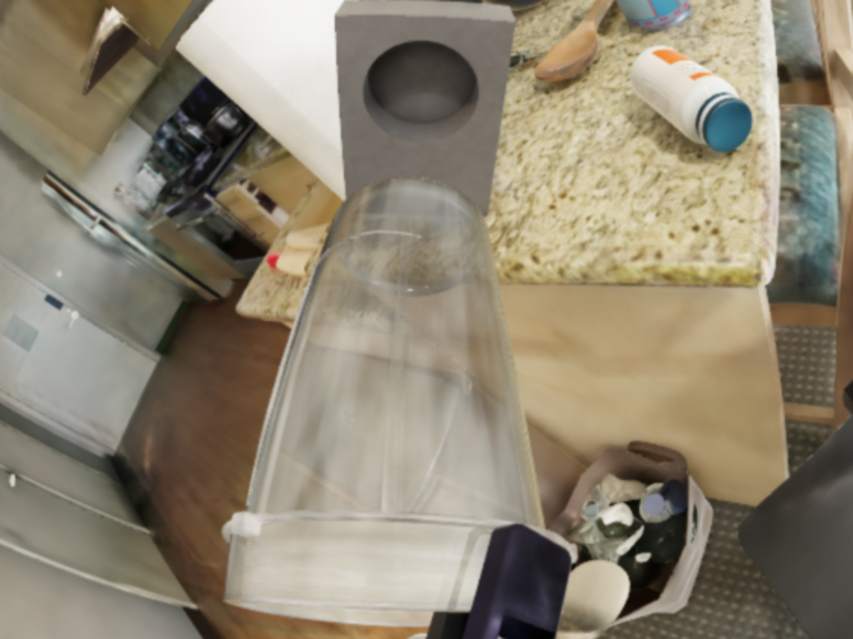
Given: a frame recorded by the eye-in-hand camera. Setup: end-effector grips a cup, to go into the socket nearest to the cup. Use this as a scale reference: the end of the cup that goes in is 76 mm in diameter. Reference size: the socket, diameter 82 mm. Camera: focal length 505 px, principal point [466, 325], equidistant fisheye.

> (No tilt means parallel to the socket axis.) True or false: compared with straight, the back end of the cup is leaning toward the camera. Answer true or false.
false
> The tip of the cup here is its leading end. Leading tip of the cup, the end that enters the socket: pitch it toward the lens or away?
Away
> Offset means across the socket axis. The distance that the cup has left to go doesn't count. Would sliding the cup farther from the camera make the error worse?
No
